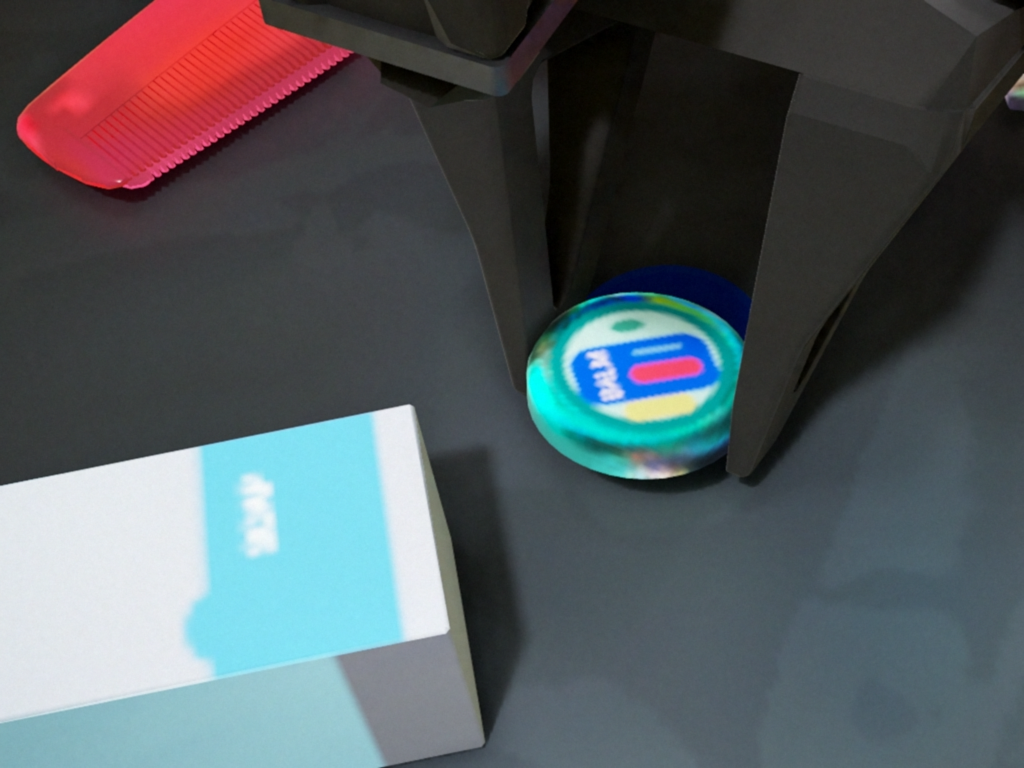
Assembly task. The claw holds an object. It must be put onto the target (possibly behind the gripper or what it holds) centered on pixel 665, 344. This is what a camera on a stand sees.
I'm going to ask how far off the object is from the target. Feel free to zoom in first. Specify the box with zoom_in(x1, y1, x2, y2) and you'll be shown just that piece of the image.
zoom_in(310, 120, 940, 750)
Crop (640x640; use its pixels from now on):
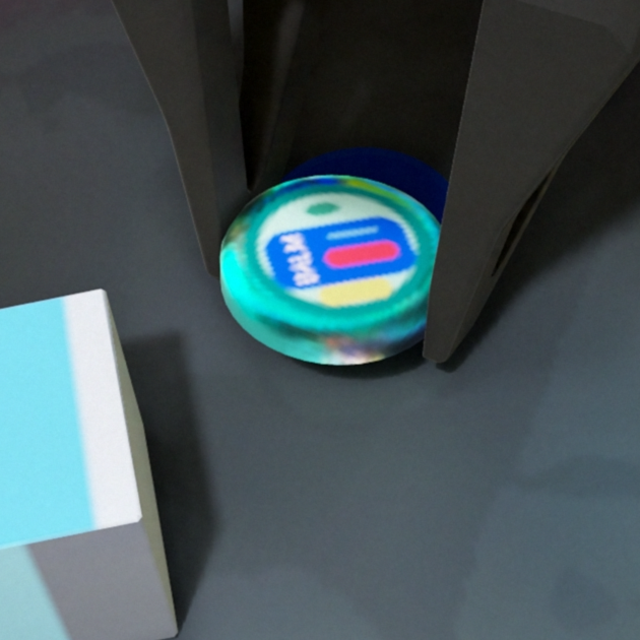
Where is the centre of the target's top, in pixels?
(361, 228)
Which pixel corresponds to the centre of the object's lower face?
(335, 277)
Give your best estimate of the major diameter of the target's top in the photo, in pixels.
211 px
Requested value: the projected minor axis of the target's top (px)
168 px
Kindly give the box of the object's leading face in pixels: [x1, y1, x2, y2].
[220, 199, 450, 364]
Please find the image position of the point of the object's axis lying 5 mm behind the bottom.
(336, 255)
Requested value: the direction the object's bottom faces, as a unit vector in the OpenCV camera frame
[0.01, 0.70, 0.71]
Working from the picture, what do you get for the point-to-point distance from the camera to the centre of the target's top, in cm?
26.3 cm
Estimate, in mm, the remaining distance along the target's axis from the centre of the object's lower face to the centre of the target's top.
7.2 mm
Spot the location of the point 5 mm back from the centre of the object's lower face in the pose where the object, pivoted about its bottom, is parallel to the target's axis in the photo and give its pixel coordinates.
(334, 259)
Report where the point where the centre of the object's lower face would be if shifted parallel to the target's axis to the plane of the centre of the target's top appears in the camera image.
(337, 303)
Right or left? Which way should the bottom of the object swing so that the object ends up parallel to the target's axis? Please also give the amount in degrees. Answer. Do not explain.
Right, 5°
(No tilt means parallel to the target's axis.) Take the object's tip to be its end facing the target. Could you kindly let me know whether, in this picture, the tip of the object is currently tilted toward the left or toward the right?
The tip is tilted toward the left.
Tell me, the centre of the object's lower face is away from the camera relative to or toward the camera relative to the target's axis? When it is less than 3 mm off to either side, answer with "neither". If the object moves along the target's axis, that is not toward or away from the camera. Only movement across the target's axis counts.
Toward
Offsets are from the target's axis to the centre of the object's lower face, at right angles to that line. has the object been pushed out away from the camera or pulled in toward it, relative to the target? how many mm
pulled in toward the camera, 14.8 mm
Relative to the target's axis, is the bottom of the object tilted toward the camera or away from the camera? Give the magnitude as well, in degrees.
Toward, 10°
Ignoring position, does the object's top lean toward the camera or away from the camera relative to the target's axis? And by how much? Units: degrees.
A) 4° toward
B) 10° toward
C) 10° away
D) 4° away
C
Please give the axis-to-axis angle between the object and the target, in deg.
11°
